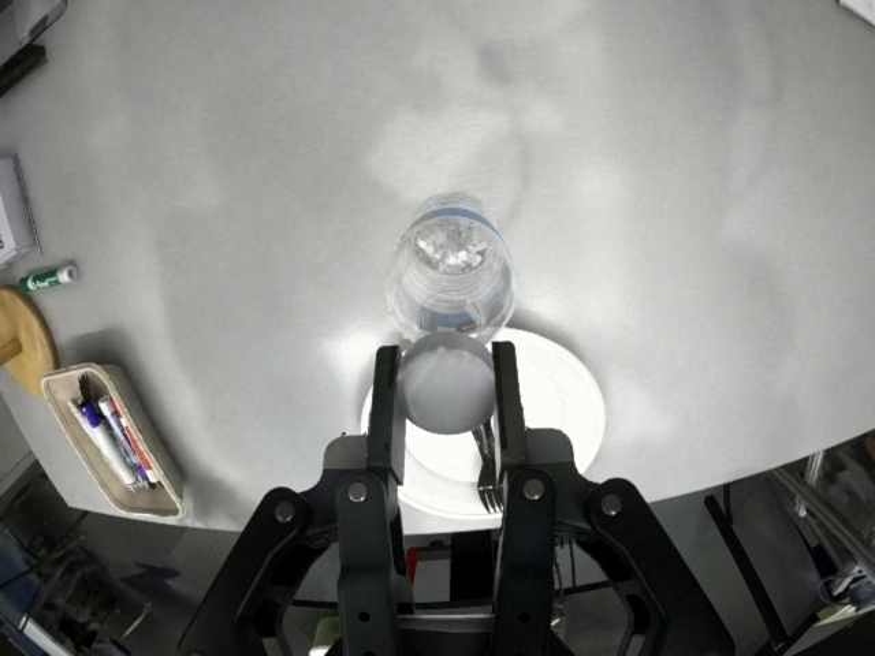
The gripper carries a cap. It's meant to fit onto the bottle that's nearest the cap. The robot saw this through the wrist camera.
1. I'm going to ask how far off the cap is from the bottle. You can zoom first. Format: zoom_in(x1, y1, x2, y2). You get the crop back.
zoom_in(370, 260, 540, 430)
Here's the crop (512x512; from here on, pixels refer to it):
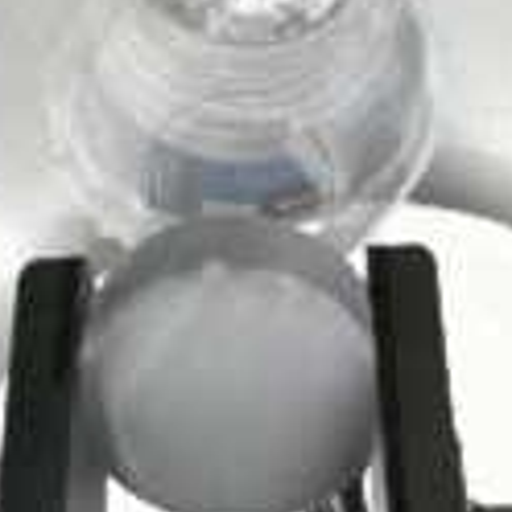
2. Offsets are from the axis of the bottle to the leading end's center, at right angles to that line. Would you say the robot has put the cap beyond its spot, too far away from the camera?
Yes
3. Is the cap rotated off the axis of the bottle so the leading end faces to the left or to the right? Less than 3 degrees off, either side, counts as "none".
none
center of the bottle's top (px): [238, 222]
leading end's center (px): [234, 342]
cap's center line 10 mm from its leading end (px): [231, 396]
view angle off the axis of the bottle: 24.7 degrees
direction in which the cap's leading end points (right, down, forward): [0.05, -0.42, 0.91]
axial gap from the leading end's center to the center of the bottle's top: 25.5 mm
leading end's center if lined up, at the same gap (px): [235, 328]
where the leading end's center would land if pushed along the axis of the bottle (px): [237, 234]
